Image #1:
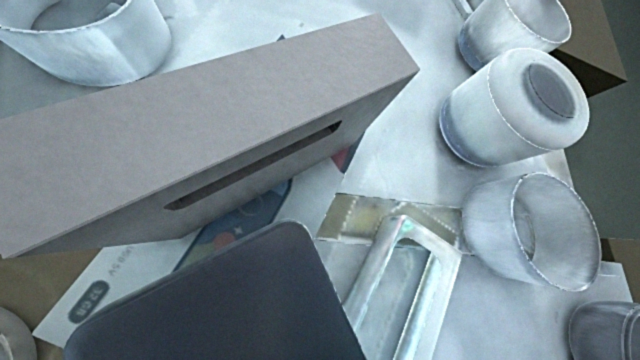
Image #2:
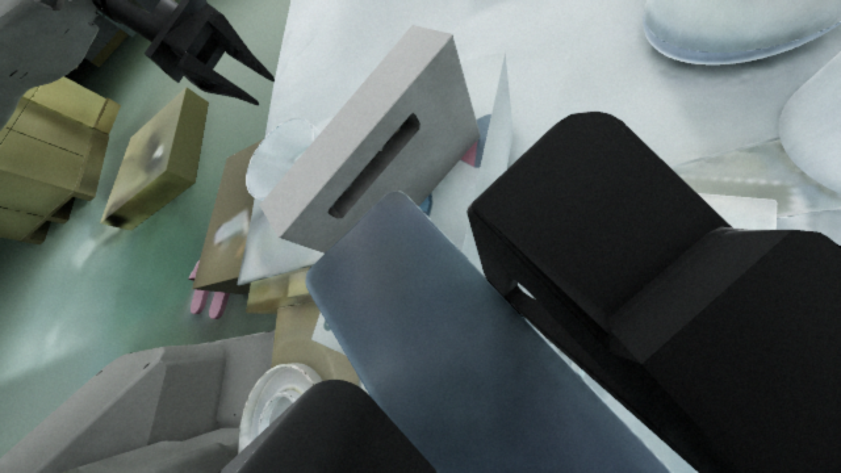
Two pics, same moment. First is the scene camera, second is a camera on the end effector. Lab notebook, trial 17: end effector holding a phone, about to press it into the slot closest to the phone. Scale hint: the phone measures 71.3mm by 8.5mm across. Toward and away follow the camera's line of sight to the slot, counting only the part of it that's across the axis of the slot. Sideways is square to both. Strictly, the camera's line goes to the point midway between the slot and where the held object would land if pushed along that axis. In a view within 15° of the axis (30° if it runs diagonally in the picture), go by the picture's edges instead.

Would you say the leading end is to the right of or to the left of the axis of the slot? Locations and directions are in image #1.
left
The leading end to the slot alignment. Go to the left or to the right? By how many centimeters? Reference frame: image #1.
3.52 cm right
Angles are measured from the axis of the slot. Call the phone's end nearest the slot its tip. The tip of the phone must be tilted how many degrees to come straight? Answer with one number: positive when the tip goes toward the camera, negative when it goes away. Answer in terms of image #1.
-9°
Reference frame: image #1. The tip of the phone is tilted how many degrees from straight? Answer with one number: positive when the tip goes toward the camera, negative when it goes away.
+9°
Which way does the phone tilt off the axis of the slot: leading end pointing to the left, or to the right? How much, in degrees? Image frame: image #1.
4 degrees right
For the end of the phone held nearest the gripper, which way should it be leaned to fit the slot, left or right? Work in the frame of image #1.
right
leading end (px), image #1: (201, 259)
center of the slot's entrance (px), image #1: (267, 161)
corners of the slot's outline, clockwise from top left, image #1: (159, 208), (343, 118), (335, 131), (178, 211)
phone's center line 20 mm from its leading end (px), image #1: (226, 313)
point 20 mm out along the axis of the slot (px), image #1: (292, 203)
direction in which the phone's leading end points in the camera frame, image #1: [-0.41, -0.91, -0.02]
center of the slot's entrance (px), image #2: (375, 168)
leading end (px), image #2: (350, 232)
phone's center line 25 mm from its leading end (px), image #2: (376, 267)
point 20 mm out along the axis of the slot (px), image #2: (395, 184)
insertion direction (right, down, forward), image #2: [-0.64, -0.58, 0.51]
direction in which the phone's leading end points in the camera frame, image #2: [-0.62, -0.69, 0.36]
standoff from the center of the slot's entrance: 2.05 cm
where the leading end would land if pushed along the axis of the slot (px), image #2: (332, 212)
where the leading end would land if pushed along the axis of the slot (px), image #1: (172, 205)
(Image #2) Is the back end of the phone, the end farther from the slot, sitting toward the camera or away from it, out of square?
Away from it
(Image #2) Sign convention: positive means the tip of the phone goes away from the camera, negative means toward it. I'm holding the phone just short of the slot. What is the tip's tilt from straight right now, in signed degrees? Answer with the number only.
-9
